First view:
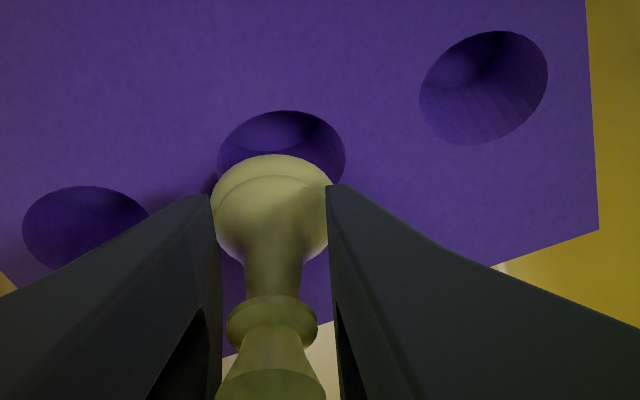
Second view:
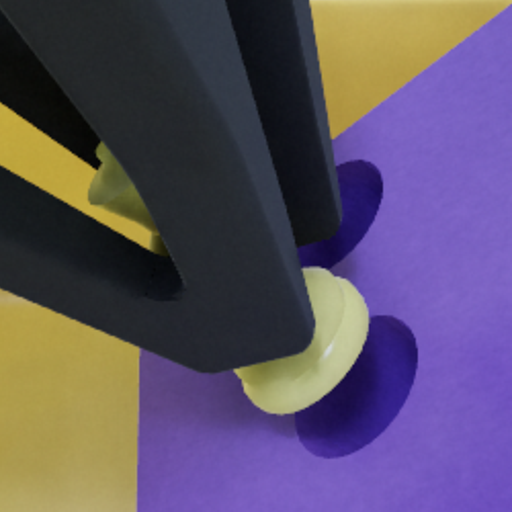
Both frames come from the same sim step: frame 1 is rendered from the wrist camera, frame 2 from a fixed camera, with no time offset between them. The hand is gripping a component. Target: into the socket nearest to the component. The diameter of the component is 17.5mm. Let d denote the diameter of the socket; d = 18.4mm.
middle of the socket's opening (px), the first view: (281, 164)
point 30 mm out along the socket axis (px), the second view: (168, 250)

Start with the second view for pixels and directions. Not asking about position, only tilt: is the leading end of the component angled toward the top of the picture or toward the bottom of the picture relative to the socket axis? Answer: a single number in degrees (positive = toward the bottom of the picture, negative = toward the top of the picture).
+5

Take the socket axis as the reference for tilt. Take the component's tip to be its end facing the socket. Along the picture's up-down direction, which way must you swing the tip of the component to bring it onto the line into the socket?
Upward
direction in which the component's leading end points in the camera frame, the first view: [-0.06, -0.64, 0.76]
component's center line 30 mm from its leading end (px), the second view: (130, 187)
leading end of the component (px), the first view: (274, 203)
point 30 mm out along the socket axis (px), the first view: (315, 331)
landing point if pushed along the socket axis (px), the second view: (344, 375)
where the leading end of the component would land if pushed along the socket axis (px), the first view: (270, 176)
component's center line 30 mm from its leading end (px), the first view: (276, 389)

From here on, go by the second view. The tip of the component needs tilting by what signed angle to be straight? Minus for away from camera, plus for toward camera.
-3°
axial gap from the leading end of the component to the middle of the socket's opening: 5.9 mm
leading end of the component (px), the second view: (311, 351)
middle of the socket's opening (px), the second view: (354, 385)
